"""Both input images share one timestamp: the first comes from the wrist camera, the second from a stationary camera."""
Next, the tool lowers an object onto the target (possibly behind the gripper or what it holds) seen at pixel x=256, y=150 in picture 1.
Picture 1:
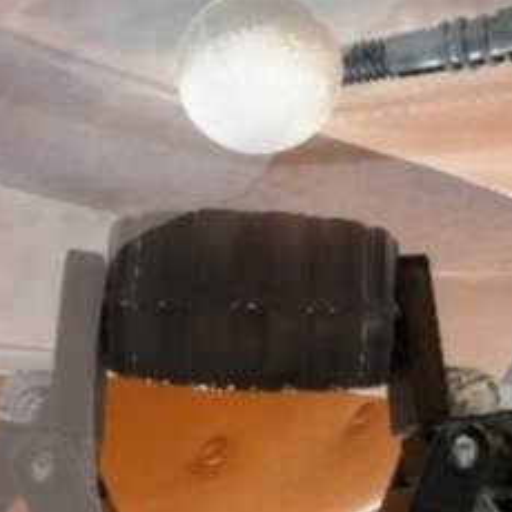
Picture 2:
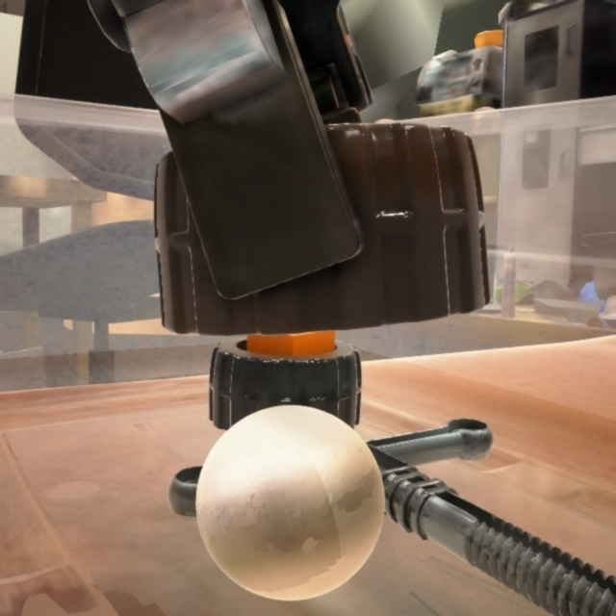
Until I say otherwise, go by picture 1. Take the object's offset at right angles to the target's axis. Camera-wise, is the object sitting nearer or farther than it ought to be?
farther

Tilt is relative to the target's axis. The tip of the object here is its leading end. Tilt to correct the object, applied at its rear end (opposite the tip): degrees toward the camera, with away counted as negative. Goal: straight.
-5°
